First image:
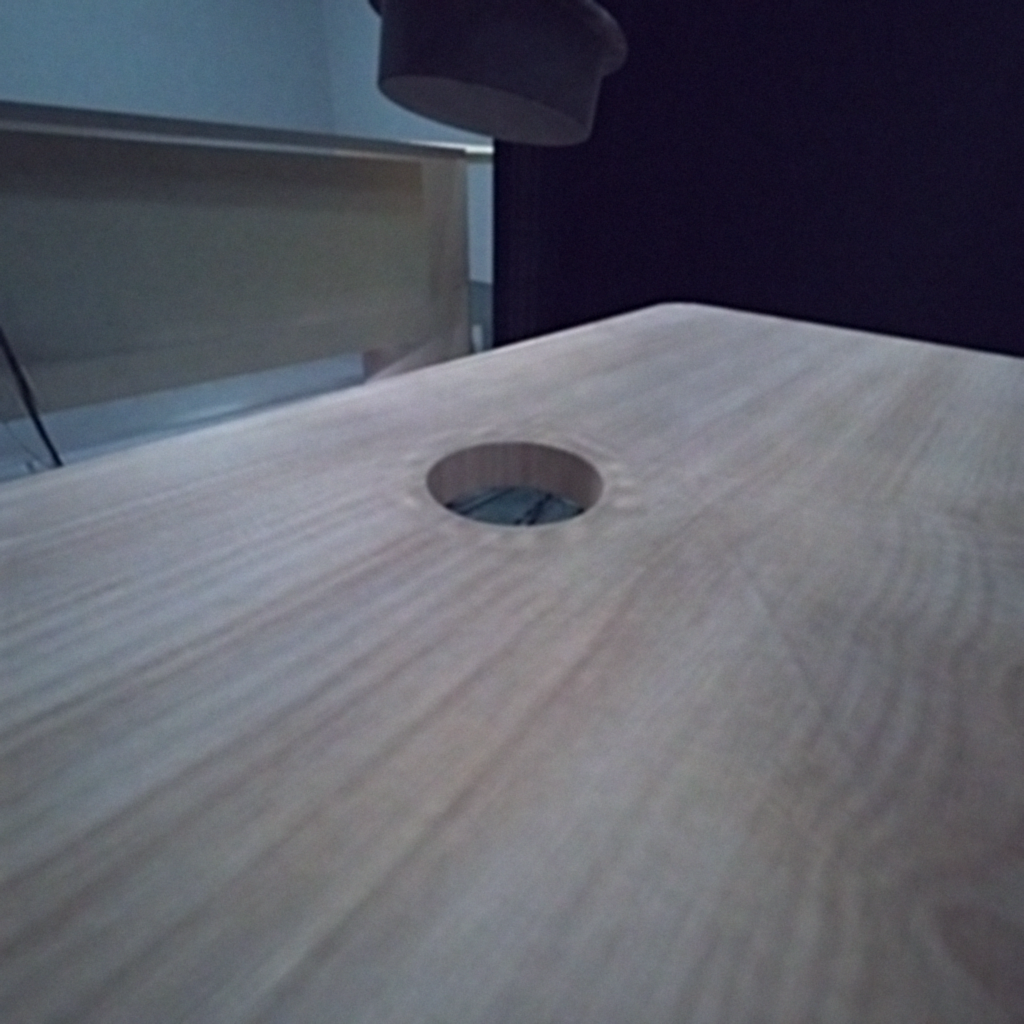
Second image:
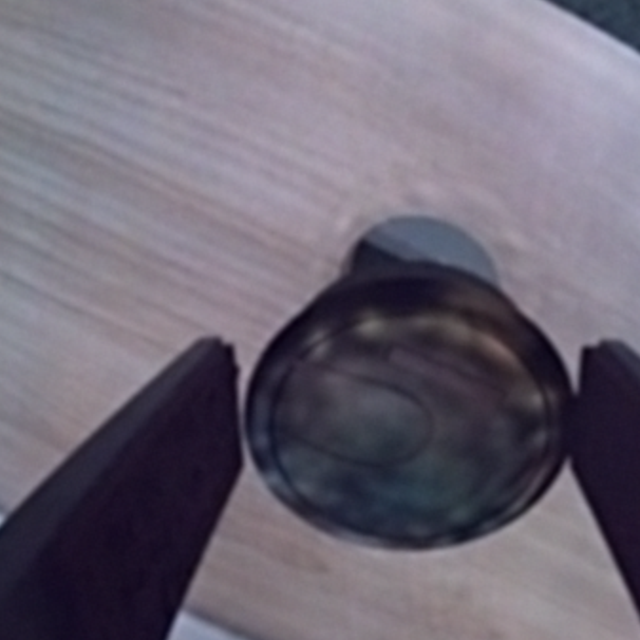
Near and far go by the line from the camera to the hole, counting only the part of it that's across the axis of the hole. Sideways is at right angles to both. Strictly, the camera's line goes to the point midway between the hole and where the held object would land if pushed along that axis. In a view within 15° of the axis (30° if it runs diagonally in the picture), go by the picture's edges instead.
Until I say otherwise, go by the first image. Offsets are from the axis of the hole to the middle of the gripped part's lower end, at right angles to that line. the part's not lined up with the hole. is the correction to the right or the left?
to the right
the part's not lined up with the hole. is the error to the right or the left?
to the left
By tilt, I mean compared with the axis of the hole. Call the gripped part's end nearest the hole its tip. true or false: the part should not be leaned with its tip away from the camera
false
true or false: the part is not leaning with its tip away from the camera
true
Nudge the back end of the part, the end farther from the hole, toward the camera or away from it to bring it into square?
Toward the camera
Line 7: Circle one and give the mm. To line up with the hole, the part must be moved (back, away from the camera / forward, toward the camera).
Forward, toward the camera, 12.3 mm
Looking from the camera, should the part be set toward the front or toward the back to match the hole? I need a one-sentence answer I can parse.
It should be set toward the front.
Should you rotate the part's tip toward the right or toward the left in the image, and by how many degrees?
Toward the right, 9°
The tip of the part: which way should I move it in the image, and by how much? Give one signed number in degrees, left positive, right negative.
-9°
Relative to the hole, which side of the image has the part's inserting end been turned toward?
Left
